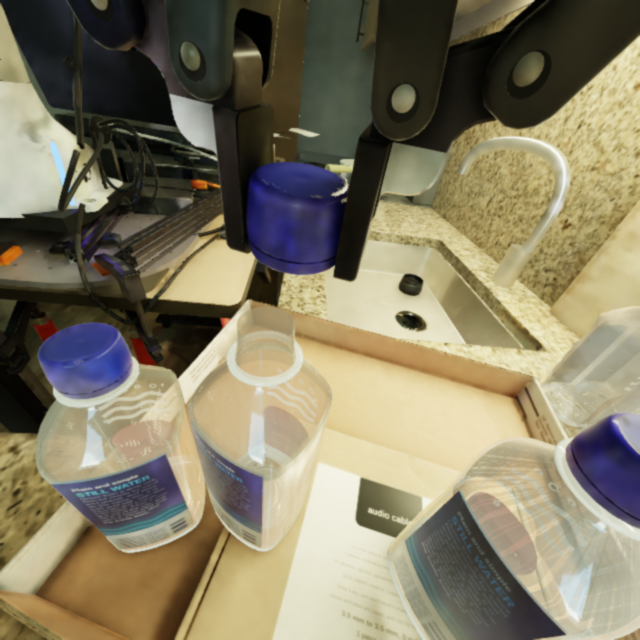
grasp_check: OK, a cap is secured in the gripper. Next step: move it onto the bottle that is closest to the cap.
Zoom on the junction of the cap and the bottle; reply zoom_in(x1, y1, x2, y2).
zoom_in(120, 140, 380, 400)
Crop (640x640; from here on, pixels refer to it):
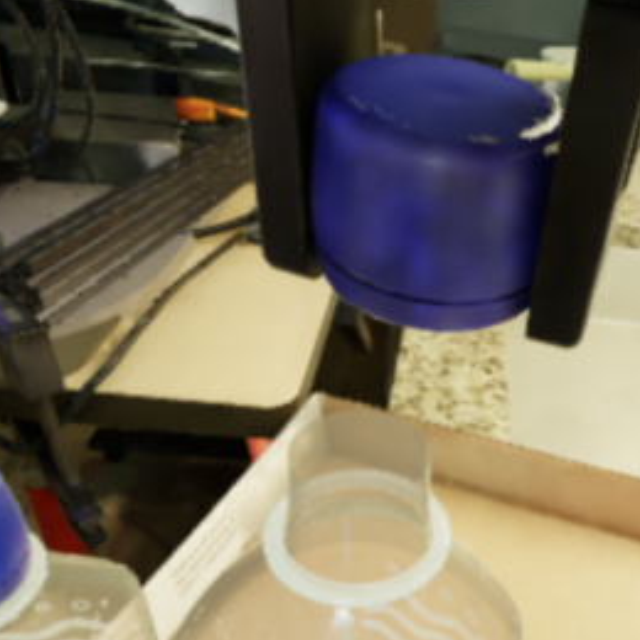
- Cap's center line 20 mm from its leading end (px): [449, 111]
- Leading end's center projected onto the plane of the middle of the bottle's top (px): [415, 463]
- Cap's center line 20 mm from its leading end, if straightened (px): [447, 102]
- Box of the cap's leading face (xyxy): [318, 211, 542, 336]
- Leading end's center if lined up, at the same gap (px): [365, 252]

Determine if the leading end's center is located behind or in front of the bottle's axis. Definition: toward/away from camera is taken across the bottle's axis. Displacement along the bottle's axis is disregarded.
In front

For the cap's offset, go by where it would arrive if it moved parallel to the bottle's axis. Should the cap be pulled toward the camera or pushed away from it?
pushed
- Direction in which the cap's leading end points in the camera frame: [-0.15, 0.68, 0.71]
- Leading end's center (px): [433, 266]

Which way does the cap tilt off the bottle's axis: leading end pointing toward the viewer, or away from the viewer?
Away

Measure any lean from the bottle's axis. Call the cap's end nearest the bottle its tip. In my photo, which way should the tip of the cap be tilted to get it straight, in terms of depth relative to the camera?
Toward the camera
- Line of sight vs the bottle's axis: 51.3°
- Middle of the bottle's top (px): [360, 450]
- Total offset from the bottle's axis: 0.94 cm
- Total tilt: 8.7°
